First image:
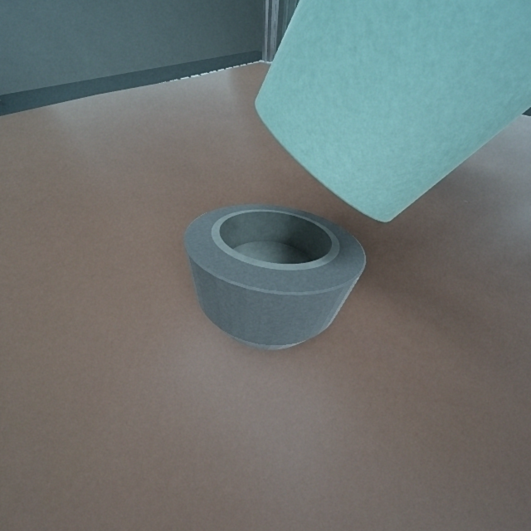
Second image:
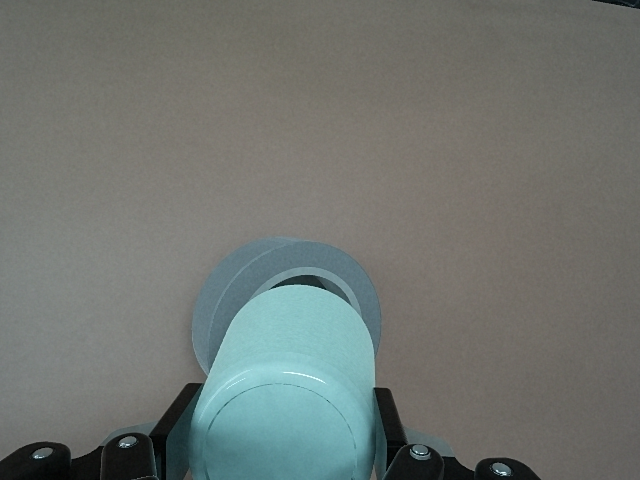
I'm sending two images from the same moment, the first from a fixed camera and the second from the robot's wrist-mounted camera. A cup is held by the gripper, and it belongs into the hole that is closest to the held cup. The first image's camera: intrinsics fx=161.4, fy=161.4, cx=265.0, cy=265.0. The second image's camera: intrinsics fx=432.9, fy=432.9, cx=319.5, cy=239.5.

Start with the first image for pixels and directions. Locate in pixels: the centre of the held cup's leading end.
[329, 159]

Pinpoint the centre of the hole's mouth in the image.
[276, 230]

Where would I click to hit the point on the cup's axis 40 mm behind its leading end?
[443, 12]

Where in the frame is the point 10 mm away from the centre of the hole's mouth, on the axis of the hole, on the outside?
[278, 216]

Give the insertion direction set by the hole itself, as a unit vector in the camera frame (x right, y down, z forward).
[-0.10, 0.79, 0.61]

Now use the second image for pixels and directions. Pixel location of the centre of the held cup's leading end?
[297, 359]

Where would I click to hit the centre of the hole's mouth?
[303, 336]

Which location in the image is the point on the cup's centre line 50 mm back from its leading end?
[288, 409]

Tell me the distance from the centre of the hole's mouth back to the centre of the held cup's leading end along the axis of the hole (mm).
44.0 mm

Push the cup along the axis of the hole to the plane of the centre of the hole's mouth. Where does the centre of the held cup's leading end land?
[266, 335]

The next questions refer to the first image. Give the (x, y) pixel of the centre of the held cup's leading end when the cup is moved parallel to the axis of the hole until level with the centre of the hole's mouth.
[305, 245]

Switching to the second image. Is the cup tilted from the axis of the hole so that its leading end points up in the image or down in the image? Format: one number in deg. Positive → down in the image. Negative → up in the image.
0

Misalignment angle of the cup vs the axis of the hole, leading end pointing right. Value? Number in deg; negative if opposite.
28

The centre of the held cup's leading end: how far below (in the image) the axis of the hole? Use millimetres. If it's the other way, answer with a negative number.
-4.1

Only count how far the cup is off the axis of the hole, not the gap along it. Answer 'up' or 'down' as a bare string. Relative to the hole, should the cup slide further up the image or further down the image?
down

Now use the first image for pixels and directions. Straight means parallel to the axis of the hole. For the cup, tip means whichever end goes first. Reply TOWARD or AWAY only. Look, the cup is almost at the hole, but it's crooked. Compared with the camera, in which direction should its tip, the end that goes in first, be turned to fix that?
TOWARD
